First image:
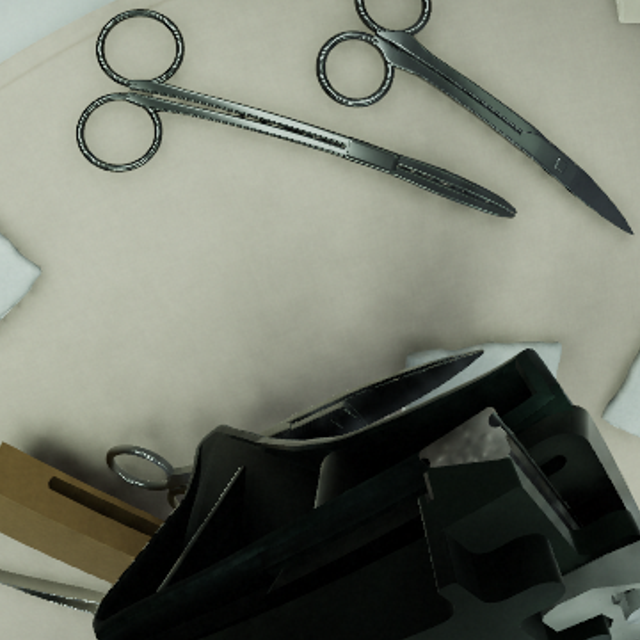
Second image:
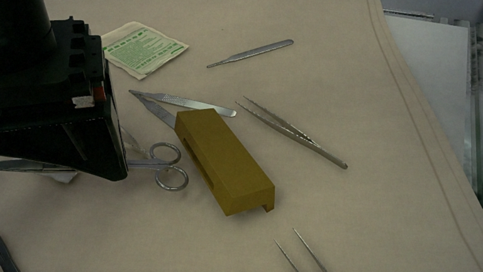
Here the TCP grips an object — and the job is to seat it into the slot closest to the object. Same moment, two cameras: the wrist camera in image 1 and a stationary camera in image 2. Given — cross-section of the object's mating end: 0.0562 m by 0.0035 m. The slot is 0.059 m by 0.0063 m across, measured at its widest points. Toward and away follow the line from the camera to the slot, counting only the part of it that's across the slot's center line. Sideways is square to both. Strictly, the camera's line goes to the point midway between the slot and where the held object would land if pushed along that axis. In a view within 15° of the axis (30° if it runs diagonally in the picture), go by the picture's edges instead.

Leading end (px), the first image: [152, 495]
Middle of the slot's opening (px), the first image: [117, 514]
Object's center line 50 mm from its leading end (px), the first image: [233, 462]
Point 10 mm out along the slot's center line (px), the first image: [126, 505]
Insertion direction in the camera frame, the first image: [-0.51, 0.50, 0.69]
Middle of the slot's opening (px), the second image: [197, 162]
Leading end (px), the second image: [184, 165]
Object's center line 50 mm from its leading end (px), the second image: [121, 165]
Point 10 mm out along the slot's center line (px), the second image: [186, 164]
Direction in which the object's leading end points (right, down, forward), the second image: [0.88, 0.04, 0.48]
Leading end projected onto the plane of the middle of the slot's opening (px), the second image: [190, 164]
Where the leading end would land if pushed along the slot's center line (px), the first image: [147, 500]
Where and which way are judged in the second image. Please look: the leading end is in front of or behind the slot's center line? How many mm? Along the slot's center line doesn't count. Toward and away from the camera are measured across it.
Behind, 14.9 mm
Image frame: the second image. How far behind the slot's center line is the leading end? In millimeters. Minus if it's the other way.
14.9
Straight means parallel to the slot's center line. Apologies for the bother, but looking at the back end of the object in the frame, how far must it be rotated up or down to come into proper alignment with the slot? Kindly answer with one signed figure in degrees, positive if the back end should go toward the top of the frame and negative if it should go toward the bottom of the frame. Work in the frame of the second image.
-11°
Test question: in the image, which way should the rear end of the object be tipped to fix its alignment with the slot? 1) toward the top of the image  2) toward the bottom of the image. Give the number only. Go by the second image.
2
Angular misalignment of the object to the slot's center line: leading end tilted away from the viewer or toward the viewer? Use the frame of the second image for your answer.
Toward
